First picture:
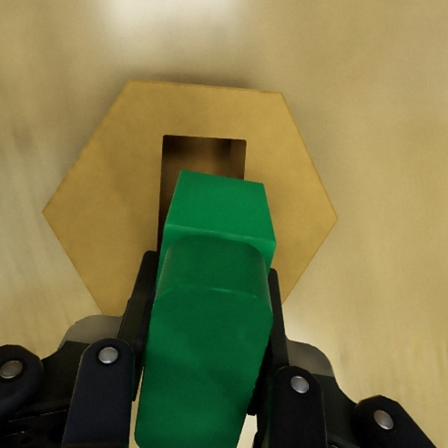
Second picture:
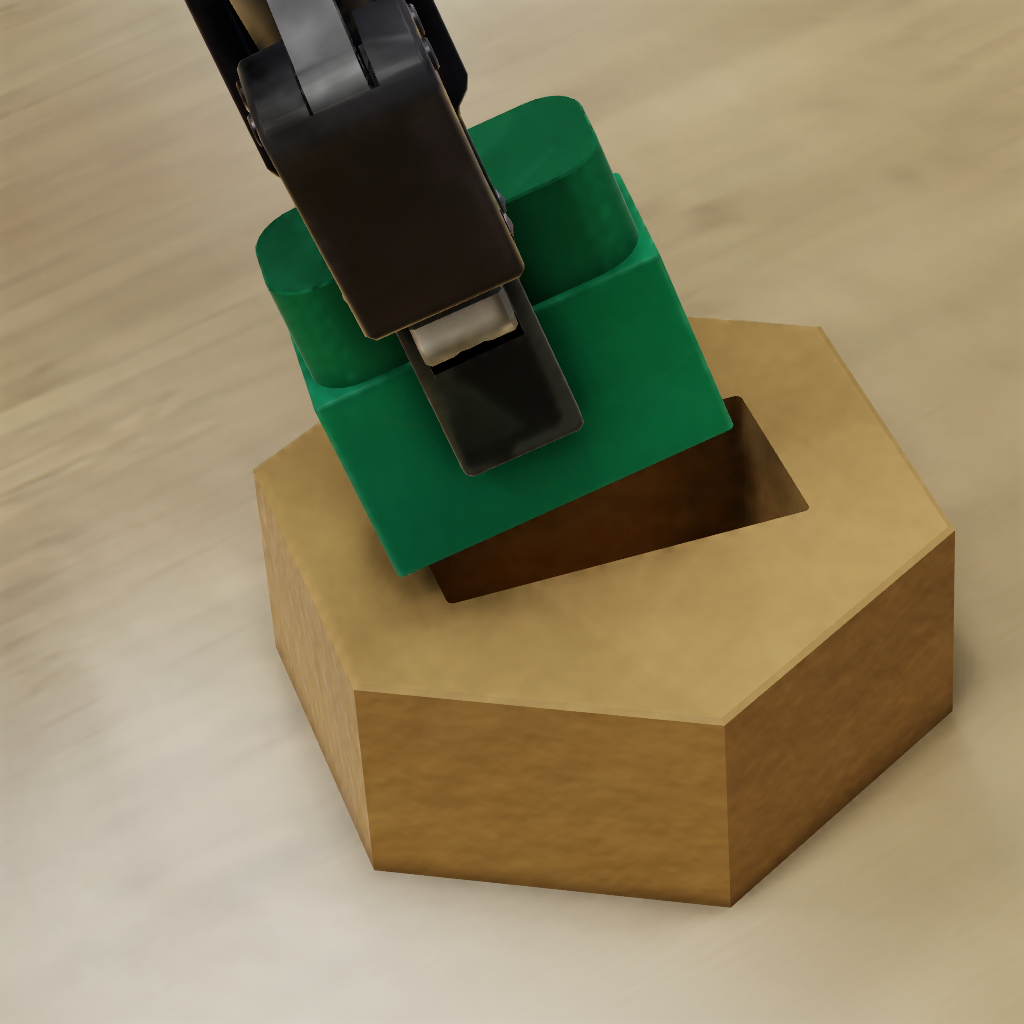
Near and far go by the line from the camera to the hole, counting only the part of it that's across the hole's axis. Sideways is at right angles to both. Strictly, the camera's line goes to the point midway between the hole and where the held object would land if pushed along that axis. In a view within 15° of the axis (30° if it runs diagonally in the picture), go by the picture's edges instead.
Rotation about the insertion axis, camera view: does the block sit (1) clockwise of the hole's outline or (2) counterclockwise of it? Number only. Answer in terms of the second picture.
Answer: 1
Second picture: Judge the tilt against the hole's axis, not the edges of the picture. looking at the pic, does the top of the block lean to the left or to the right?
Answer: left
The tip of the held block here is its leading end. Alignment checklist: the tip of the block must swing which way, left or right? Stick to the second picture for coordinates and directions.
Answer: left
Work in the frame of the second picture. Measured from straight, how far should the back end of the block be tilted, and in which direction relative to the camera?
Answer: 4°, toward the camera
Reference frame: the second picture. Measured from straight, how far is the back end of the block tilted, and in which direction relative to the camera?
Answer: 4°, away from the camera
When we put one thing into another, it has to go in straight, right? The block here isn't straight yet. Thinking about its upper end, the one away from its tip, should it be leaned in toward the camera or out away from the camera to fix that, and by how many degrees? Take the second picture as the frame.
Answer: In toward the camera, 4 degrees.
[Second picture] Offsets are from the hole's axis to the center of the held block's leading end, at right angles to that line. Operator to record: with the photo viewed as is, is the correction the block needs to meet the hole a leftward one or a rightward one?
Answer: Rightward
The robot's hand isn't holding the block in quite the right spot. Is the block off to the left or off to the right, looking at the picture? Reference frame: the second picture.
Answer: It's off to the left.
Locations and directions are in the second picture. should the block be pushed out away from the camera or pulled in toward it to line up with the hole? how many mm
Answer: pushed out away from the camera, 4.9 mm
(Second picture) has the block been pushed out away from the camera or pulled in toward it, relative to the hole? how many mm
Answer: pulled in toward the camera, 4.9 mm
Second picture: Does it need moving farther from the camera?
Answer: Yes.
